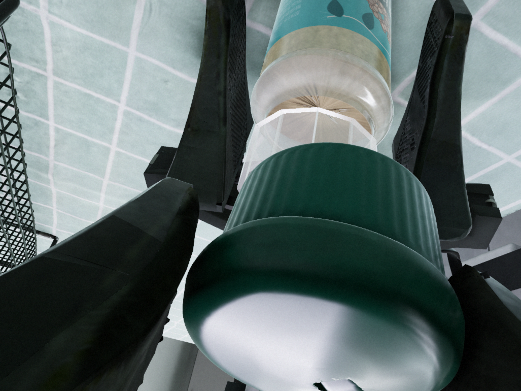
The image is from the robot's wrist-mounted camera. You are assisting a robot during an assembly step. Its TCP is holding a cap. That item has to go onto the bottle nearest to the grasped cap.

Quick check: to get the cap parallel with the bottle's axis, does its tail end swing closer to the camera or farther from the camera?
Farther
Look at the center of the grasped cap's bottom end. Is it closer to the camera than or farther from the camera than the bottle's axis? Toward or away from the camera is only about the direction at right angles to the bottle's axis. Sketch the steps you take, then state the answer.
Leading end at [332, 220], bottle at [305, 198]
Gap along the axis ≈ 12.4 mm
Pushed straight on, it lands at [337, 163]
Its miss has a component of 39.0 px closer to the camera
Scale that way ≈ 2.71 px/mm
Offset = 39.0 / 2.71 = 14.4 mm
Final answer: Closer
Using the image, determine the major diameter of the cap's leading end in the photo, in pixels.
196
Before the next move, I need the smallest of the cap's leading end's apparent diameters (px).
137
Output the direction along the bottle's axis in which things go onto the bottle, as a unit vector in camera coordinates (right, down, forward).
[0.15, -0.81, 0.57]
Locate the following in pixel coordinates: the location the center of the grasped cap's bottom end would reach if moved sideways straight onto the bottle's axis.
[297, 250]
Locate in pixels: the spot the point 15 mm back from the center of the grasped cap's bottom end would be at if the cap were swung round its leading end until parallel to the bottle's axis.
[323, 307]
